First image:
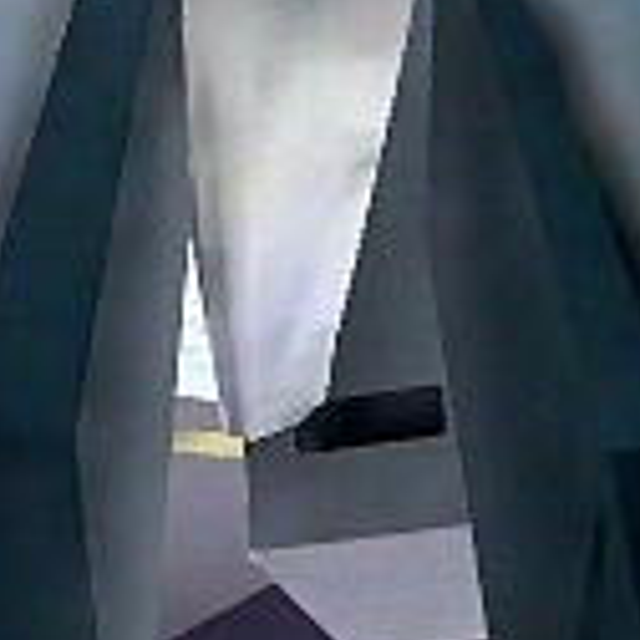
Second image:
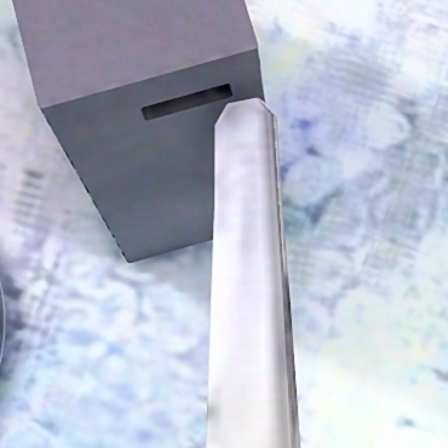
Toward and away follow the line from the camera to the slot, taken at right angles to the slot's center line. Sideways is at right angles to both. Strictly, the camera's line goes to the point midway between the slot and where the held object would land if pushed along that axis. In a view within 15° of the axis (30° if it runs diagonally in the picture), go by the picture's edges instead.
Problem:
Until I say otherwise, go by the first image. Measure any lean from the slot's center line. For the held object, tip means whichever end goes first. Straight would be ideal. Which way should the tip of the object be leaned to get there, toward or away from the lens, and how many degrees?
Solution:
Toward the lens, 7°

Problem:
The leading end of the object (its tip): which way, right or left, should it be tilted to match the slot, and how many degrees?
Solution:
Right, 12°

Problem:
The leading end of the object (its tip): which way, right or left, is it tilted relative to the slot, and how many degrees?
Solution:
Left, 12°

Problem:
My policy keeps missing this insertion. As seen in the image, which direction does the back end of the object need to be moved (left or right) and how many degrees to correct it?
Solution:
Left, 12 degrees

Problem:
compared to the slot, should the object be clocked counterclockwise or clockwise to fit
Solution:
clockwise

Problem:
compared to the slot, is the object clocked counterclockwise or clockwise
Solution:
counterclockwise

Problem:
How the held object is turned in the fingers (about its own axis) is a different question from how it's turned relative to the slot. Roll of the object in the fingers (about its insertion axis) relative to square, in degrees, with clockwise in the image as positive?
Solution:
-23°

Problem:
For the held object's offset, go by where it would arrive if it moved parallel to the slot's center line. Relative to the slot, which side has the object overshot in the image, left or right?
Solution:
Left

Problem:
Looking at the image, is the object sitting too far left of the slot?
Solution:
Yes
